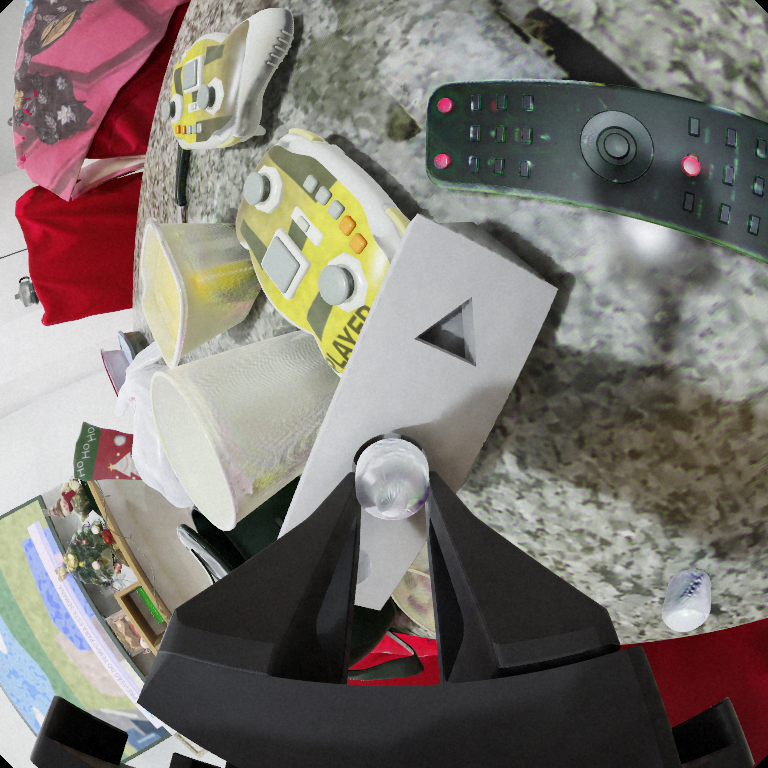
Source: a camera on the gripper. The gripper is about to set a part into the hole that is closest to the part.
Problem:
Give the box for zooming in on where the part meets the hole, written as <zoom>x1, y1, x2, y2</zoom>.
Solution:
<zoom>300, 400, 450, 550</zoom>
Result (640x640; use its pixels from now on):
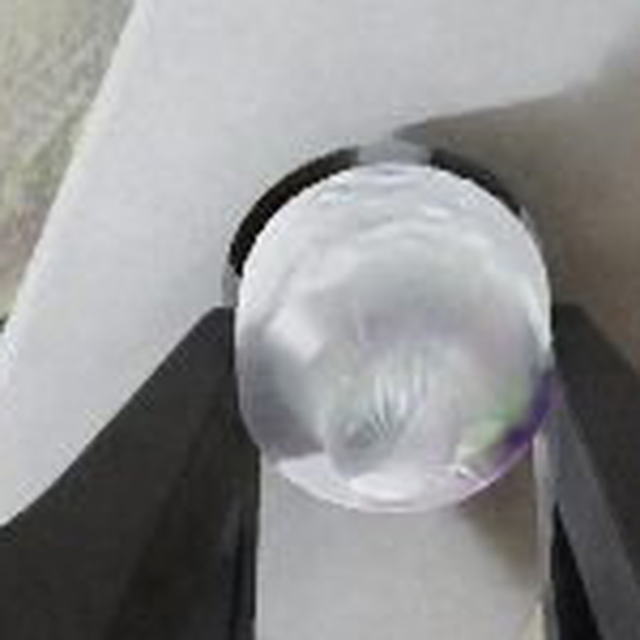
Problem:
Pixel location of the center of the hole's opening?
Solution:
[385, 291]
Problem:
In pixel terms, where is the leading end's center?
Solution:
[394, 297]
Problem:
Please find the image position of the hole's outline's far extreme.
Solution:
[409, 423]
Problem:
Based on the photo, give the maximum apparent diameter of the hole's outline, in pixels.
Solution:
325 px
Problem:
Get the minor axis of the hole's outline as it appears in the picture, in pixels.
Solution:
281 px
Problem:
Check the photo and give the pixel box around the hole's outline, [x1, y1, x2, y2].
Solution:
[222, 142, 545, 425]
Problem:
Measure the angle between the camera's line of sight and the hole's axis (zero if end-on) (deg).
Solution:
29 degrees
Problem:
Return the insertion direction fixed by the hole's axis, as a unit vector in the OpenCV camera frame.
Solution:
[-0.07, -0.27, 0.96]
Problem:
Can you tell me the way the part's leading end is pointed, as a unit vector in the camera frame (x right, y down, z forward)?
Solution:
[0.03, -0.26, 0.96]
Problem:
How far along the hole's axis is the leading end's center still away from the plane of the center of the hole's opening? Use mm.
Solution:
6.0 mm
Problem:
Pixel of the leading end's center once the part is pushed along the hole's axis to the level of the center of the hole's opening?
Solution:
[388, 260]
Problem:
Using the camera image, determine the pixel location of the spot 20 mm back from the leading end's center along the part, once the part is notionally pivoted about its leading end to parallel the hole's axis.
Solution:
[422, 446]
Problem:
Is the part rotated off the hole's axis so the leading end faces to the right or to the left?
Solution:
Right
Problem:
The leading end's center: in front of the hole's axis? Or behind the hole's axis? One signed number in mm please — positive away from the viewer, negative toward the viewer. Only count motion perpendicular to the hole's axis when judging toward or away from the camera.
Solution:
-2.7
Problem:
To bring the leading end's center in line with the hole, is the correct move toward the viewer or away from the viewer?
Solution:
Away
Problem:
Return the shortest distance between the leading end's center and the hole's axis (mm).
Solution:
2.7 mm
